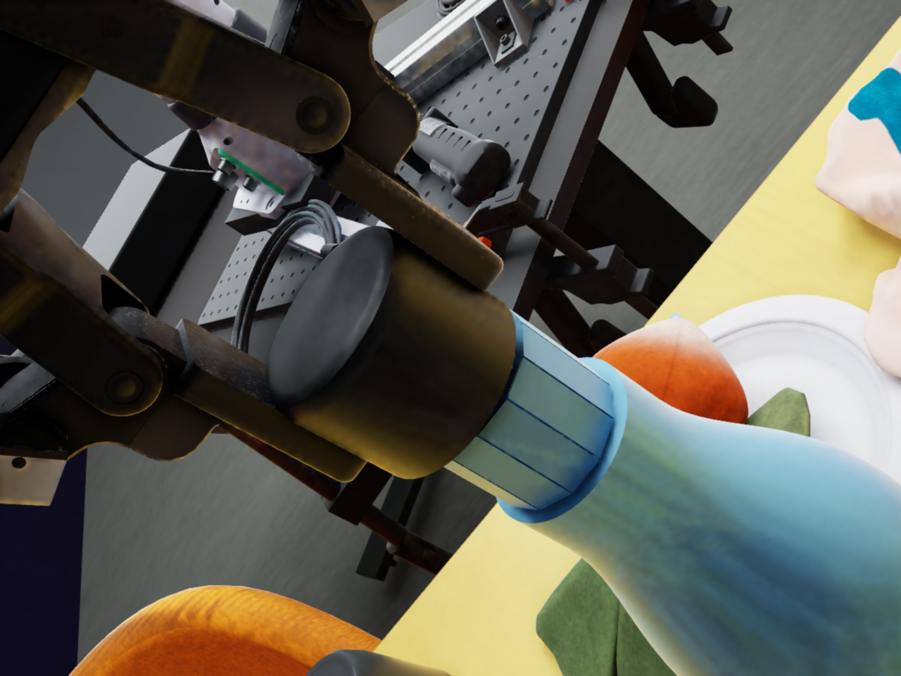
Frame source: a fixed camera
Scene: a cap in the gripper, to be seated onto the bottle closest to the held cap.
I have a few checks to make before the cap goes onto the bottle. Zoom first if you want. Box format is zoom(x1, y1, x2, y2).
zoom(250, 210, 590, 550)
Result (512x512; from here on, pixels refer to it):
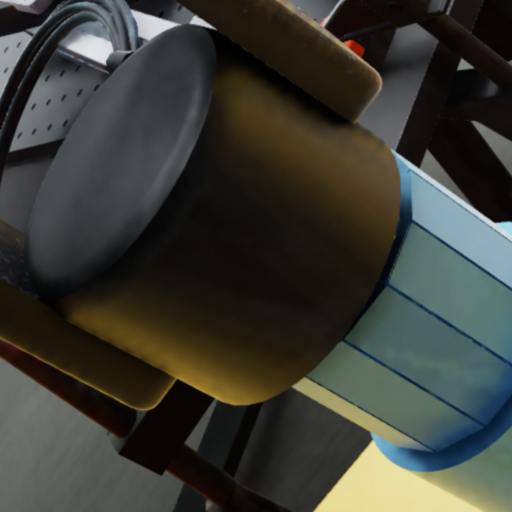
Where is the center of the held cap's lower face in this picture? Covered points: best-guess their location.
(292, 263)
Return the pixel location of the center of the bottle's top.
(320, 254)
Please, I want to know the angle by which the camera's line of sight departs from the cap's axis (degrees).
59.2 degrees
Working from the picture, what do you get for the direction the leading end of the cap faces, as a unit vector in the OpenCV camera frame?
[0.73, 0.48, 0.49]
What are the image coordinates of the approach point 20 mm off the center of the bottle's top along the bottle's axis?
(197, 175)
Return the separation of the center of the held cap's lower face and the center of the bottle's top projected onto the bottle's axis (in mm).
3.4 mm
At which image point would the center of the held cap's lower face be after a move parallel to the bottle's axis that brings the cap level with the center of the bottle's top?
(313, 276)
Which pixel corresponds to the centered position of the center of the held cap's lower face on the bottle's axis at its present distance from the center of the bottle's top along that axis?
(300, 241)
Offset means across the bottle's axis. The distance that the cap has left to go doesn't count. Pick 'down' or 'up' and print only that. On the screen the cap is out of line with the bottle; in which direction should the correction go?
up
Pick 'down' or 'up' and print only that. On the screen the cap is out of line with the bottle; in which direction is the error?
down
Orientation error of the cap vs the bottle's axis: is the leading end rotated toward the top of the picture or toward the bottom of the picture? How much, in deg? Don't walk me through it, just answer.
up, 0.4 degrees
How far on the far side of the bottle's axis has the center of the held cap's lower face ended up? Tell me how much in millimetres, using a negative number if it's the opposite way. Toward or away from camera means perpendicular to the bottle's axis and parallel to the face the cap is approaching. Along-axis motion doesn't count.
-1.5
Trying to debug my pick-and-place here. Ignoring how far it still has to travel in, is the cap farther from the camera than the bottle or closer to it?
Closer
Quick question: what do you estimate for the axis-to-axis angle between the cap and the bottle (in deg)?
0.4 degrees
